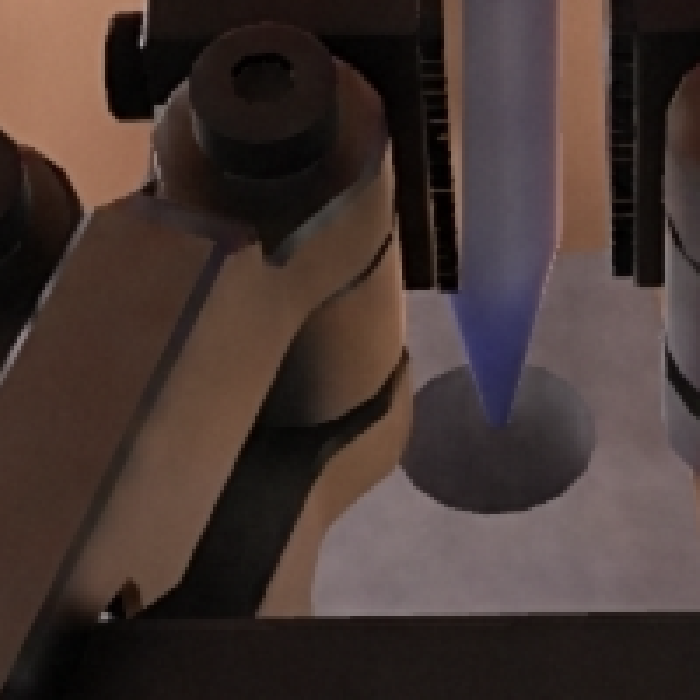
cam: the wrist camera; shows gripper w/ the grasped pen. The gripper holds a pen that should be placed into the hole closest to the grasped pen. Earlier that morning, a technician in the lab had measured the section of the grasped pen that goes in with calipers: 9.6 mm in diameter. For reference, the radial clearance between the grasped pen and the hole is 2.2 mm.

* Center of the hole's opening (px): [495, 435]
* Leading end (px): [498, 421]
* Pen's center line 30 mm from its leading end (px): [489, 56]
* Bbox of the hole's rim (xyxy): [395, 361, 595, 514]
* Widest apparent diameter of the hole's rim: 202 px
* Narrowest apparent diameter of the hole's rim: 152 px
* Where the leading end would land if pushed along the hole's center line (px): [499, 435]
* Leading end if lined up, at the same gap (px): [494, 421]
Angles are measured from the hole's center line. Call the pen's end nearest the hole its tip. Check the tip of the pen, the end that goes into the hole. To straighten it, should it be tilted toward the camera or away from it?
Away from it
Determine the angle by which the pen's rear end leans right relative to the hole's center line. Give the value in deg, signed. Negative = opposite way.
1
